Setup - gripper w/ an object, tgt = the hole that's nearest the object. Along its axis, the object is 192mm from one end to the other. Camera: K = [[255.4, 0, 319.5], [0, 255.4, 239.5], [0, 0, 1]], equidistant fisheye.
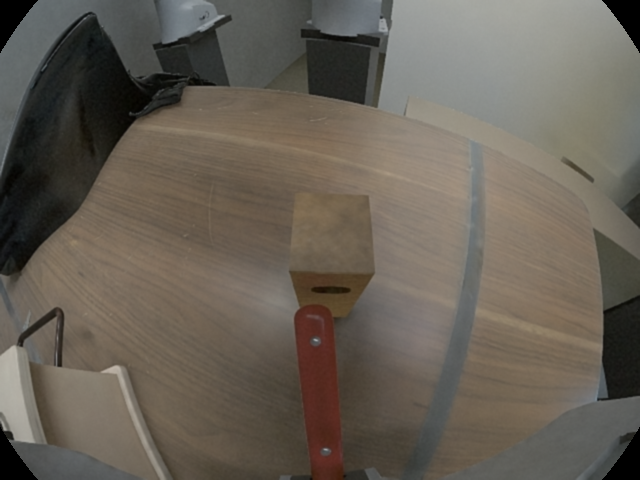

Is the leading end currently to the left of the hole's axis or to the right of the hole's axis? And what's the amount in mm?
8.1 mm left
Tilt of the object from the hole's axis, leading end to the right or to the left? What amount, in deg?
6° left
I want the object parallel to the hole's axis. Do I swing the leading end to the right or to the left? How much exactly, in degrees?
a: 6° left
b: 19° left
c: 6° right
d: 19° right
c
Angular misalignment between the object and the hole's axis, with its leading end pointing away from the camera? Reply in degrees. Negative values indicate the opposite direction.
-1
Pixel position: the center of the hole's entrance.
(330, 290)
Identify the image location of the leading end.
(312, 304)
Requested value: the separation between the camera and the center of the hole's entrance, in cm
11.5 cm
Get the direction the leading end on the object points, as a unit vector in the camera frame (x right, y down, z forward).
[-0.08, -0.90, 0.43]
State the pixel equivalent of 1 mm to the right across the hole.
2.2
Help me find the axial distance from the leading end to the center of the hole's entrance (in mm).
6.6
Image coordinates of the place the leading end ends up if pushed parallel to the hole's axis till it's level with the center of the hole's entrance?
(312, 290)
